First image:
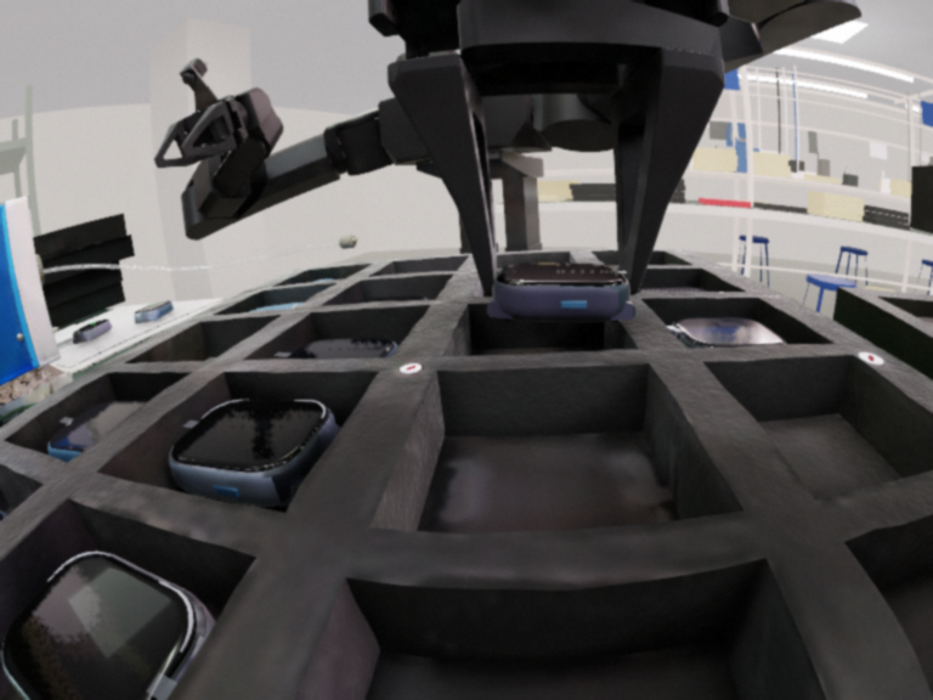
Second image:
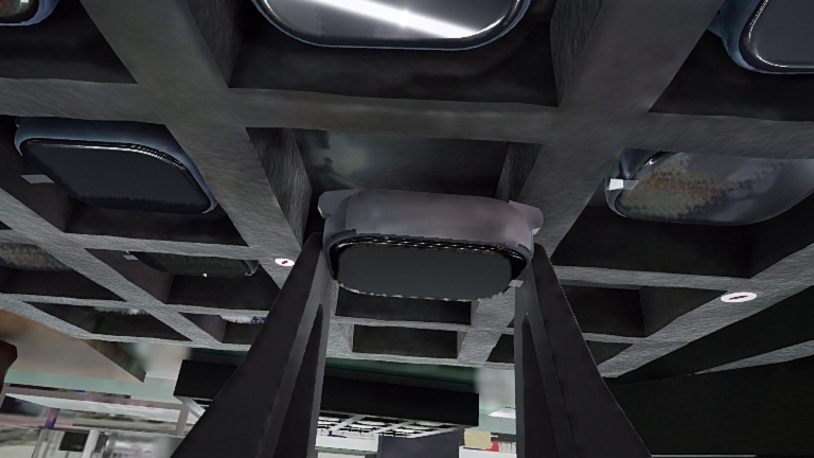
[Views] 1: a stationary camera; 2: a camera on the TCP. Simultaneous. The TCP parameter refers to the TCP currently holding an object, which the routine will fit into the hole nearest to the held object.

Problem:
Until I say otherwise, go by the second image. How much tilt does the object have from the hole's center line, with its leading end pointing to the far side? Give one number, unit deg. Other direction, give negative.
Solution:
0
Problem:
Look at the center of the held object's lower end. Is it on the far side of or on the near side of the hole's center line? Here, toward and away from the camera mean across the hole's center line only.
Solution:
near side
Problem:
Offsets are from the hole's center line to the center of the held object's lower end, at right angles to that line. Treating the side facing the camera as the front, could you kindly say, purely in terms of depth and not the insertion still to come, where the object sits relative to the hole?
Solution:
In front of it
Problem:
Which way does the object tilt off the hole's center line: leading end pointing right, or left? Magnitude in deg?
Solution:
left, 1°
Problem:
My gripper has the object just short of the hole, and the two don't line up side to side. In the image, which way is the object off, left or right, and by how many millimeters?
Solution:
Right, 7.9 mm
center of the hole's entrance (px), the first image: (538, 322)
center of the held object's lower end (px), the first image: (560, 311)
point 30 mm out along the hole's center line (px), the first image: (535, 236)
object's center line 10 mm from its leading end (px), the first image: (560, 283)
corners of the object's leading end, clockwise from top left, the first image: (510, 299), (609, 300), (621, 326), (500, 325)
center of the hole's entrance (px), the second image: (394, 207)
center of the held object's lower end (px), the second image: (426, 220)
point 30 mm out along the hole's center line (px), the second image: (383, 327)
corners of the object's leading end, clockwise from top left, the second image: (342, 179), (524, 193), (491, 252), (348, 242)
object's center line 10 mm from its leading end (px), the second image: (424, 259)
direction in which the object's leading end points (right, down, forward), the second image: [0.05, -0.90, 0.44]
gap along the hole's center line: 3.6 mm
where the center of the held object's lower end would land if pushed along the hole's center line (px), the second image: (426, 207)
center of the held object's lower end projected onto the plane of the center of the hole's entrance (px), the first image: (560, 321)
